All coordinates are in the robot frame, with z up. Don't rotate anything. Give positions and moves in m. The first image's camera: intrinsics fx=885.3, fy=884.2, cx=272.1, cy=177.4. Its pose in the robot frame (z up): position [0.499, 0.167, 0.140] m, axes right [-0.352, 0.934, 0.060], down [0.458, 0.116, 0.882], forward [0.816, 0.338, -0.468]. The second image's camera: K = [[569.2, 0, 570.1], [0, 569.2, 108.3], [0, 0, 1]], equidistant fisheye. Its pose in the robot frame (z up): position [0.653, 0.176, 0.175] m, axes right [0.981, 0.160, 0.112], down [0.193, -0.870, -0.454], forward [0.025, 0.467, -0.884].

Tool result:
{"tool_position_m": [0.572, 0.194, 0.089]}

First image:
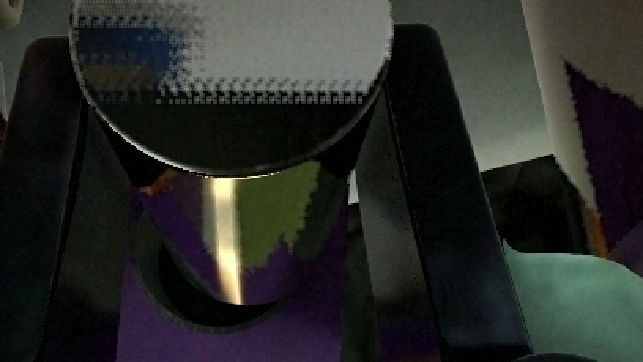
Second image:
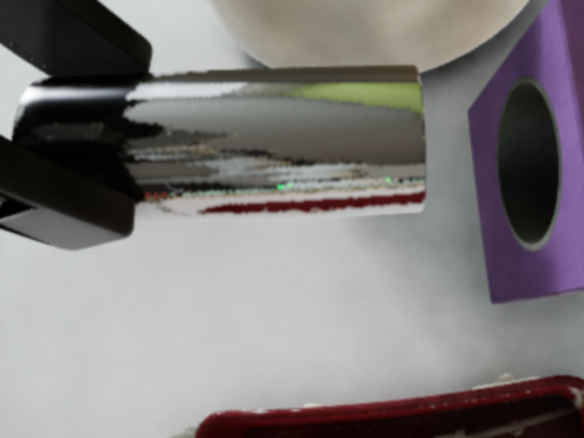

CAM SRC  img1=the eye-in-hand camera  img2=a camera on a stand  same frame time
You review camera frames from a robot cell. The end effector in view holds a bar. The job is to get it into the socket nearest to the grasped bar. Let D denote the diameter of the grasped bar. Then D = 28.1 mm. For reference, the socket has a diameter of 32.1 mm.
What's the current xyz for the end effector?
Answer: [0.572, 0.194, 0.089]
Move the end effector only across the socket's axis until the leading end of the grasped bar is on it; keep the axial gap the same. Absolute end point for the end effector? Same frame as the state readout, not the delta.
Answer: [0.574, 0.188, 0.089]
